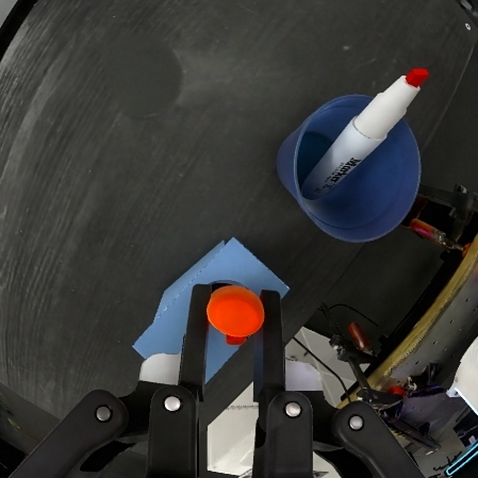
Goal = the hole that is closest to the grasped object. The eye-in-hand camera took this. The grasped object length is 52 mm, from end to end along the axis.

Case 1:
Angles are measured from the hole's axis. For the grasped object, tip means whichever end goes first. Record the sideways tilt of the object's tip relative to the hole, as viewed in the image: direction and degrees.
Right, 5°
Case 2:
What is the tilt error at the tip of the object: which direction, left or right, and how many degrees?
Right, 5°
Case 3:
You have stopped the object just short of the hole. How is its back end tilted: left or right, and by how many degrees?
Left, 5°
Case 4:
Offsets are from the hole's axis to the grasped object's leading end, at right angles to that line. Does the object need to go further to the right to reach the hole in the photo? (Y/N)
N
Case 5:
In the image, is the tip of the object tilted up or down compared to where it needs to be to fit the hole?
up
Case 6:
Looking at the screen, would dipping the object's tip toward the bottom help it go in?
Yes
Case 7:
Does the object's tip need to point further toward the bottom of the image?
Yes
